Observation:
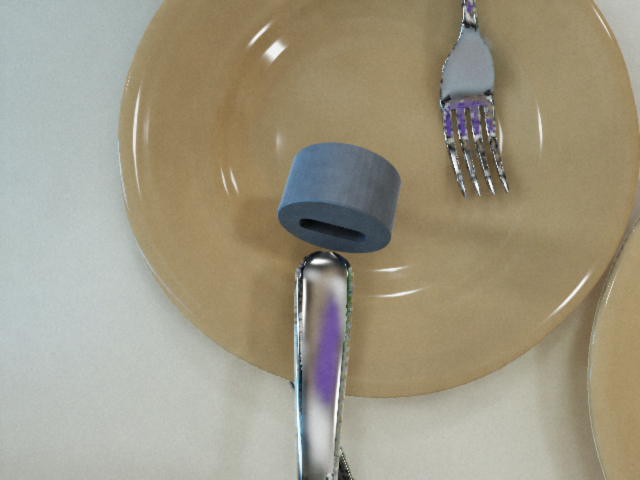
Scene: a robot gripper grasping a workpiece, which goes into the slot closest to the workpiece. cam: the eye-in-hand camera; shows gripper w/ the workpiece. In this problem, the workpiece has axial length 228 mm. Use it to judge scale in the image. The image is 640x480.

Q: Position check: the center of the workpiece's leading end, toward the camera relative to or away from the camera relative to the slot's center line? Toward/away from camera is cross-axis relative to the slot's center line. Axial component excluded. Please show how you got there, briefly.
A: Leading end at (325, 252), slot at (332, 230)
Gap along the axis ≈ 6.0 mm
Pushed straight in, it lands at (329, 236)
Its miss has a component of 6.9 px away from the camera
Scale that way ≈ 1.16 px/mm
Offset = 6.9 / 1.16 = 5.9 mm
Final answer: Away

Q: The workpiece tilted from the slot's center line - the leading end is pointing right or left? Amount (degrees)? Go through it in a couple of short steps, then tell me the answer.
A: Leading end at (325, 252)
50 mm back along its center line: (319, 416)
If it were straight, that would be at (286, 412)
The difference has a component of 33.2 px right
At about 3.46 px/mm, that's 33.2 / 3.46 = 9.6 mm
Its tail end leans asin(9.6 / 50) = 11° that way, so its leading end points left
Final answer: Left, 11 degrees

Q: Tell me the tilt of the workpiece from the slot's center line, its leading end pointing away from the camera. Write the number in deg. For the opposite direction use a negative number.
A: -3

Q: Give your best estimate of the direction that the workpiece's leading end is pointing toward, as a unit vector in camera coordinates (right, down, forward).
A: [0.04, -0.95, 0.31]

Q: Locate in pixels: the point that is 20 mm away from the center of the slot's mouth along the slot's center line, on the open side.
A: (318, 288)

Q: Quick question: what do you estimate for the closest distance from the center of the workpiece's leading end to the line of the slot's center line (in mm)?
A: 6.0 mm
